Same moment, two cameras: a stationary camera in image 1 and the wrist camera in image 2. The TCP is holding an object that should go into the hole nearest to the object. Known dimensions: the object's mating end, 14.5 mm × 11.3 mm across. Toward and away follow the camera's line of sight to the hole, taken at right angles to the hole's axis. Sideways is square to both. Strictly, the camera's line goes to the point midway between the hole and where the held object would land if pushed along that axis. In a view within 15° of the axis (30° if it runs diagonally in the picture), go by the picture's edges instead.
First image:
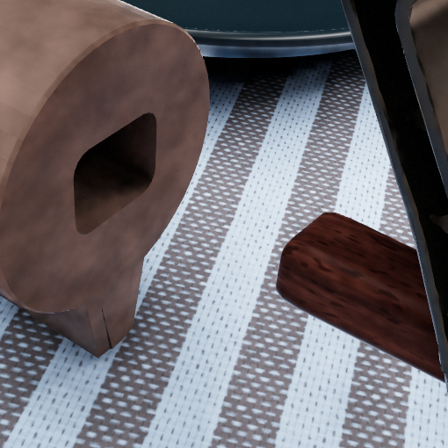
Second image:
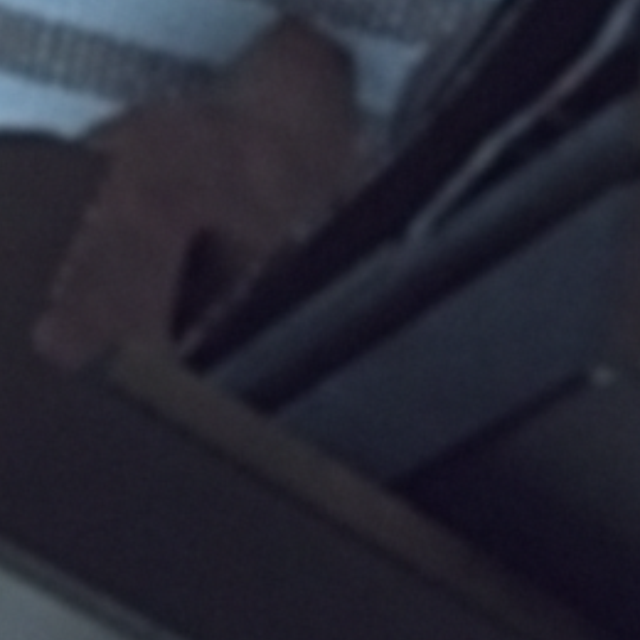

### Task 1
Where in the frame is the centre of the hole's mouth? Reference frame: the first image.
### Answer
(117, 173)
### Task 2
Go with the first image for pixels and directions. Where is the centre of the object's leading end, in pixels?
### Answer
(298, 249)
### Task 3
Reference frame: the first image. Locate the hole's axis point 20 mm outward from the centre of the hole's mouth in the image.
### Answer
(215, 225)
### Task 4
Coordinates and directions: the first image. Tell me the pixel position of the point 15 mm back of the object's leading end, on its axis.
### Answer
(385, 293)
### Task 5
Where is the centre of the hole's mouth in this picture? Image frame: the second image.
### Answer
(264, 325)
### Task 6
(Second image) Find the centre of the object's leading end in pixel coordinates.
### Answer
(448, 150)
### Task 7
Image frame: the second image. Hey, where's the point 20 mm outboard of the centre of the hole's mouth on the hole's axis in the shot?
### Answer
(385, 231)
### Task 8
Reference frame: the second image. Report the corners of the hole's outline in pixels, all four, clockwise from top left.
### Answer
(193, 214), (357, 303), (336, 439), (160, 350)
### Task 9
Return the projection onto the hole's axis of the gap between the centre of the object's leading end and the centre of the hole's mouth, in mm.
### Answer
33.3 mm
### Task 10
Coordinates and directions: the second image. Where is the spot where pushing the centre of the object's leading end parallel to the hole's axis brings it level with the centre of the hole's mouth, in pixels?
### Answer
(238, 318)
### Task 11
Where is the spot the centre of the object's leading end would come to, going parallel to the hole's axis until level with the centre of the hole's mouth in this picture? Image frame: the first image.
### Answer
(129, 161)
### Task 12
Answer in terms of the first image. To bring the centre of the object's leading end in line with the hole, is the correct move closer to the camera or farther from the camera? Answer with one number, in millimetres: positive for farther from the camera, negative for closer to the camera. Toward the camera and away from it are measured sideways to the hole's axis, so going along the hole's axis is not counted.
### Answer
-1.6
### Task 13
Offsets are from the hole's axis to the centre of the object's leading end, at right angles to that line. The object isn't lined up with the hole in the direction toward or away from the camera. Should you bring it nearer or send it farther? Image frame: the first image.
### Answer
Nearer
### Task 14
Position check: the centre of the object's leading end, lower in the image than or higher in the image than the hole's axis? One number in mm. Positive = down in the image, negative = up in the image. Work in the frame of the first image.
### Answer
-2.5
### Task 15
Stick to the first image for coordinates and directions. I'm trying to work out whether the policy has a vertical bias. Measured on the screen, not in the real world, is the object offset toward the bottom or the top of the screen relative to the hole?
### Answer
Top
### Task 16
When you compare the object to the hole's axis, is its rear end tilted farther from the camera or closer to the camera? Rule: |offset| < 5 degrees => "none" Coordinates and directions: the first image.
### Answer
none
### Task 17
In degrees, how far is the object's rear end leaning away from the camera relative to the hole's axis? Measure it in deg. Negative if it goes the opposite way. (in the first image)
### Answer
-1
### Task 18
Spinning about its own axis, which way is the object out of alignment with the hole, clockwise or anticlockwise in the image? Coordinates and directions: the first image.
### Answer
It's out clockwise.
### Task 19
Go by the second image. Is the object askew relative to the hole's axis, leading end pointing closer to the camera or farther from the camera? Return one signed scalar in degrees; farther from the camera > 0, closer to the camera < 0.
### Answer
1
